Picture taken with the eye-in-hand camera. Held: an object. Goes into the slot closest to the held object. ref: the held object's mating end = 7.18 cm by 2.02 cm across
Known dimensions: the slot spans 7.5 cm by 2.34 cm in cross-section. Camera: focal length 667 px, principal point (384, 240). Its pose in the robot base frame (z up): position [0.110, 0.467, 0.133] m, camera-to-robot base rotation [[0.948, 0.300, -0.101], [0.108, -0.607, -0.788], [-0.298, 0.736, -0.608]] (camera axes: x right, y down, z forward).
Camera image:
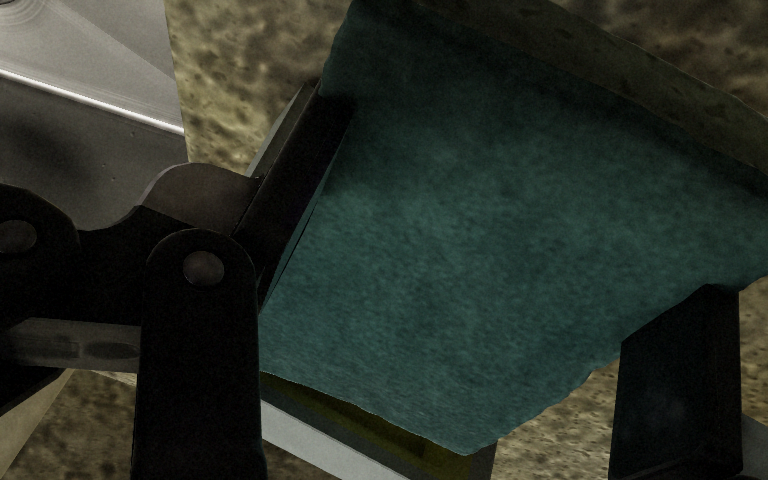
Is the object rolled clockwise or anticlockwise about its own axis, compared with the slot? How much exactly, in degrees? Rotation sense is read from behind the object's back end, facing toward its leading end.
anticlockwise, 1°
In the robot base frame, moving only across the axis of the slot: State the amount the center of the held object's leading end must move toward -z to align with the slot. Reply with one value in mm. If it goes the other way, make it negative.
4.1
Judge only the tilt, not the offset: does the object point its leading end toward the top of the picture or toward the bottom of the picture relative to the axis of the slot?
down
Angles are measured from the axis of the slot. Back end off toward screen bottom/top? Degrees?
Toward screen top, 11°
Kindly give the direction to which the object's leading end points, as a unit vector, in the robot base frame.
[-0.24, -0.97, 0.01]
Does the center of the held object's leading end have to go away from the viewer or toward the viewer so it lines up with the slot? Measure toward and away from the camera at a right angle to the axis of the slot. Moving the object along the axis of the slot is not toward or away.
away
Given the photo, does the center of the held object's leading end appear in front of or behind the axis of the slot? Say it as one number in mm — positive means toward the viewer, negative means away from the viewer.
4.0
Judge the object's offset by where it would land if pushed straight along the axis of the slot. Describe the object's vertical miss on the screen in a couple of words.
Too far down
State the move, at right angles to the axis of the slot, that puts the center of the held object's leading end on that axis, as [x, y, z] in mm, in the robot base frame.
[1.1, -0.6, -4.1]
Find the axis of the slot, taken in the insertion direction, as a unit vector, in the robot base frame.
[-0.46, -0.89, 0.00]
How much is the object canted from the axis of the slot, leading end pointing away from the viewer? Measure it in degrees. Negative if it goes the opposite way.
8
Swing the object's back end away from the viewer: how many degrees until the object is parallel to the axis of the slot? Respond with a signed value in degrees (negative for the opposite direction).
8
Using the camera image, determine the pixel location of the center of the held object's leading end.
(358, 378)
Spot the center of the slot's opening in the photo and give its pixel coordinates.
(351, 375)
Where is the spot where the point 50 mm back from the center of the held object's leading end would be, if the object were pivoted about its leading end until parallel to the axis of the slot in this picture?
(474, 321)
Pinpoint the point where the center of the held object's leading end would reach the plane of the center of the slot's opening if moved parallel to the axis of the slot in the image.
(343, 386)
